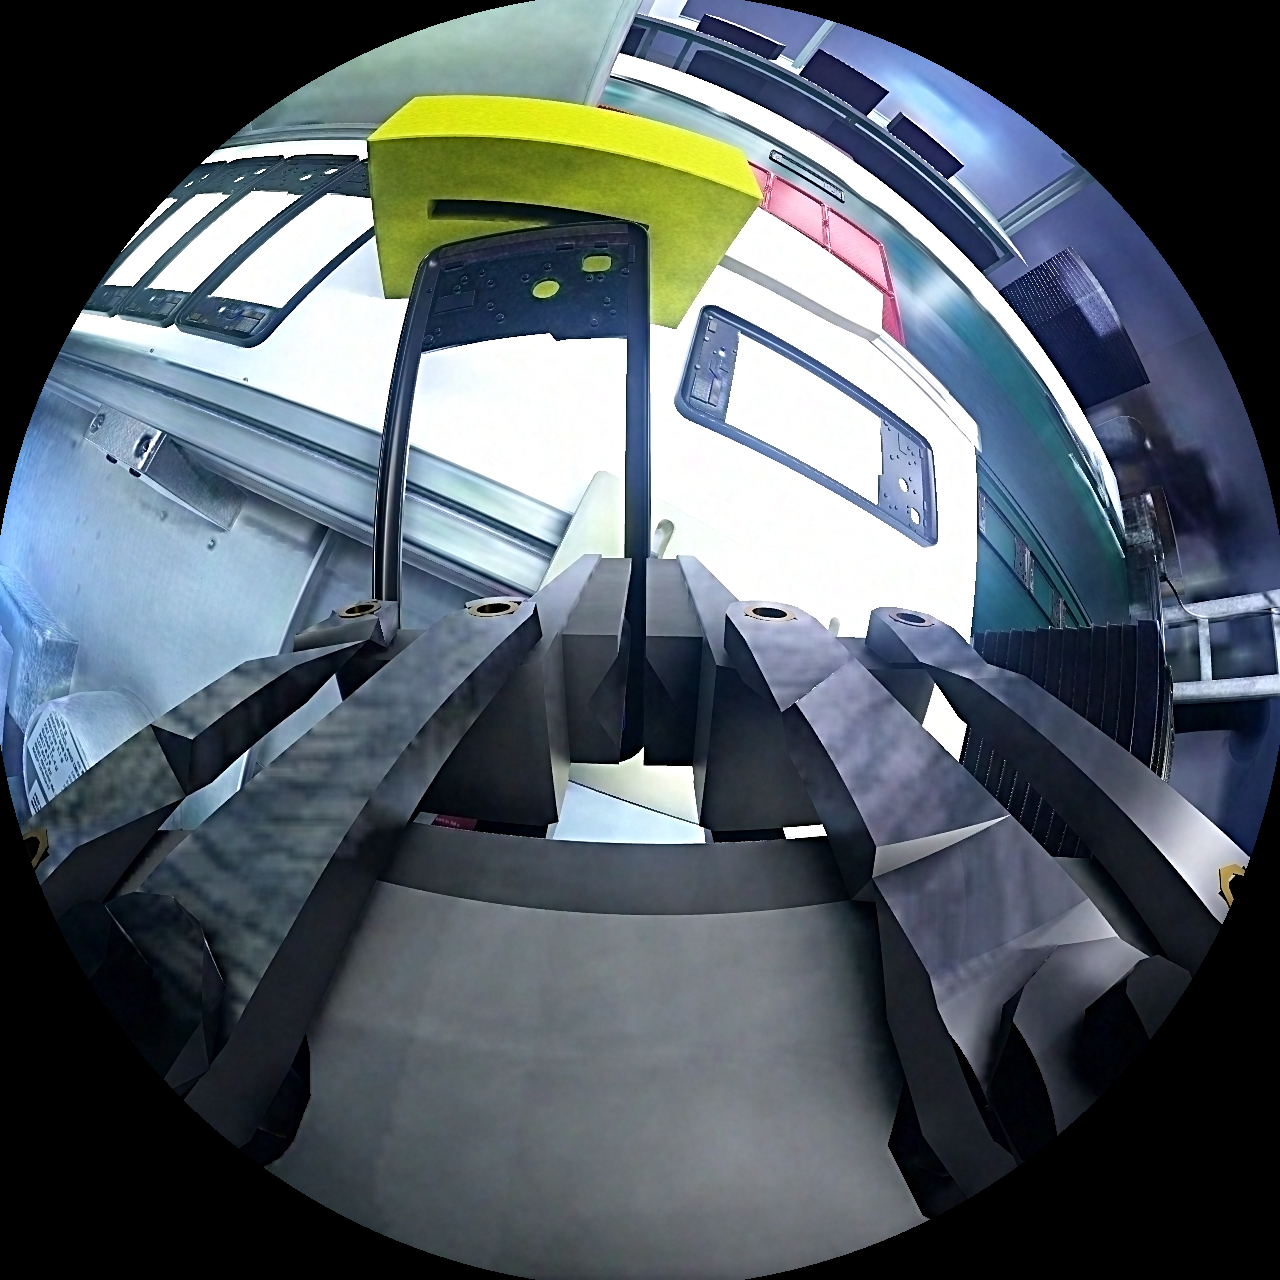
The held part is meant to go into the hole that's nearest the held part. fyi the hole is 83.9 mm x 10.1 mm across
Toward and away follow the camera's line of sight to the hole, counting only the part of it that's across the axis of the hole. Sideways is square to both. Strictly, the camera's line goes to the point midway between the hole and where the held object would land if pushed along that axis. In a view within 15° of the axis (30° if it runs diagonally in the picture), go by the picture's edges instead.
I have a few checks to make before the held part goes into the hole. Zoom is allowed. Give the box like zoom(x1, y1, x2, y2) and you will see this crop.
zoom(220, 180, 740, 700)
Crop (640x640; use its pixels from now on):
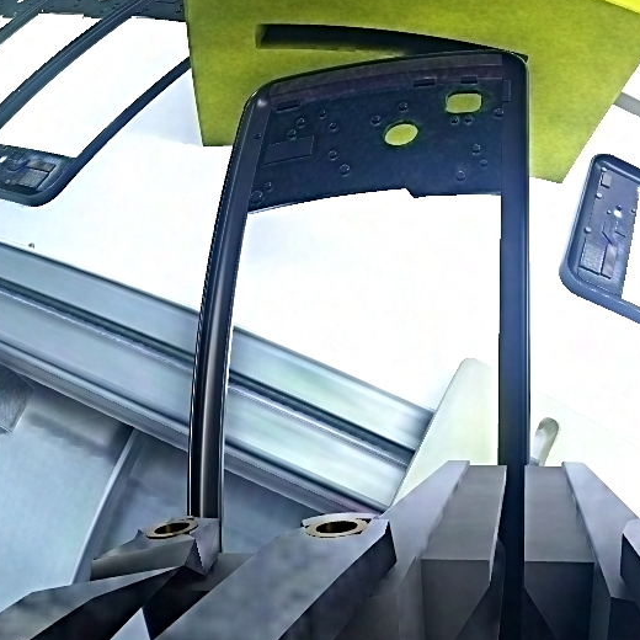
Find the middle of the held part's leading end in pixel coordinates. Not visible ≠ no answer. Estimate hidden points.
[383, 65]
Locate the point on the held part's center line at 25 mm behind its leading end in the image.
[373, 124]
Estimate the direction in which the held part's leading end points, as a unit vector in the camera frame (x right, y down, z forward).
[0.00, -1.00, -0.08]
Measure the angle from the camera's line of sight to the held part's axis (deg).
43
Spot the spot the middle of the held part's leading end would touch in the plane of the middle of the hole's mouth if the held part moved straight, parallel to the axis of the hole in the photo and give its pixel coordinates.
[391, 38]
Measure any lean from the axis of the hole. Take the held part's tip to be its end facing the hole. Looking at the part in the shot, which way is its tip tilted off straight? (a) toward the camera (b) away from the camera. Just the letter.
a
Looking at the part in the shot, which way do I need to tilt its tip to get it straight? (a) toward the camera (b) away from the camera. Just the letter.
b
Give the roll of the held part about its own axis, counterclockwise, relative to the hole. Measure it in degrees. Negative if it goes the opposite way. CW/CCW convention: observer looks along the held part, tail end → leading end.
19
